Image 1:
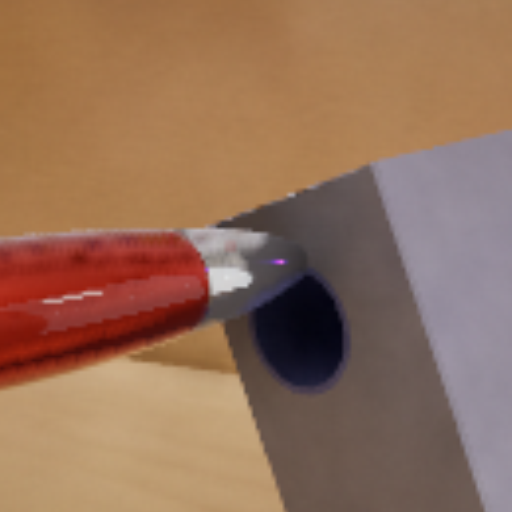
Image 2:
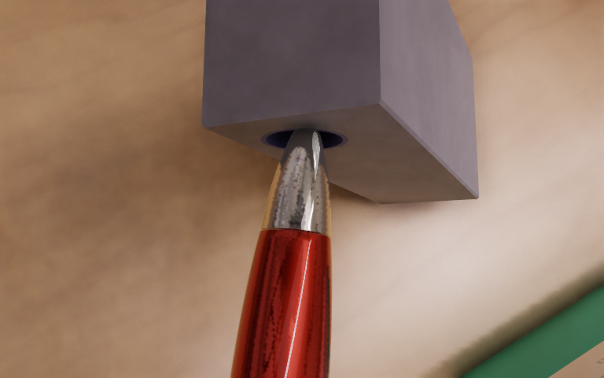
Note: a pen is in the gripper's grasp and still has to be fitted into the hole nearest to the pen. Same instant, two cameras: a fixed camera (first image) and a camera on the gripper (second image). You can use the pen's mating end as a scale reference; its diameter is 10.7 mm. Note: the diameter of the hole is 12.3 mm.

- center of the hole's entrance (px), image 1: (298, 328)
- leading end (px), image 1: (297, 260)
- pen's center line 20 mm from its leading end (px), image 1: (134, 290)
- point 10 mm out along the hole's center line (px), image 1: (227, 350)
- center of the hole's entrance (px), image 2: (304, 140)
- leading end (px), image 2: (306, 131)
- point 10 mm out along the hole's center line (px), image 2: (303, 203)
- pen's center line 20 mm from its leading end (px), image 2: (292, 269)
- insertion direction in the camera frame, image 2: [0.01, -0.99, 0.17]
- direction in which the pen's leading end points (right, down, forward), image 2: [0.10, -0.97, 0.20]
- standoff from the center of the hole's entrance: 0.5 mm
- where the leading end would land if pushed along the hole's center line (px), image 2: (306, 127)
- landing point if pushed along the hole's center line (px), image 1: (301, 259)

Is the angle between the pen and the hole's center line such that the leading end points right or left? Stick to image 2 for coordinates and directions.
right

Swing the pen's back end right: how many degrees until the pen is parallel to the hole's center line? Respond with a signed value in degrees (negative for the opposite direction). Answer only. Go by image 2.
5

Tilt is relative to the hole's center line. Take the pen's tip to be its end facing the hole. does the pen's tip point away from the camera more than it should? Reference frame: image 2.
yes

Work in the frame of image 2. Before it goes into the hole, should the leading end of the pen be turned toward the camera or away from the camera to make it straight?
toward

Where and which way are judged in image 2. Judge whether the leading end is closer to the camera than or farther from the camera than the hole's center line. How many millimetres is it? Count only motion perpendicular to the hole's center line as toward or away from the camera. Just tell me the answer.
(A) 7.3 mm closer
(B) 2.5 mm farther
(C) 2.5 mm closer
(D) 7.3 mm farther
A
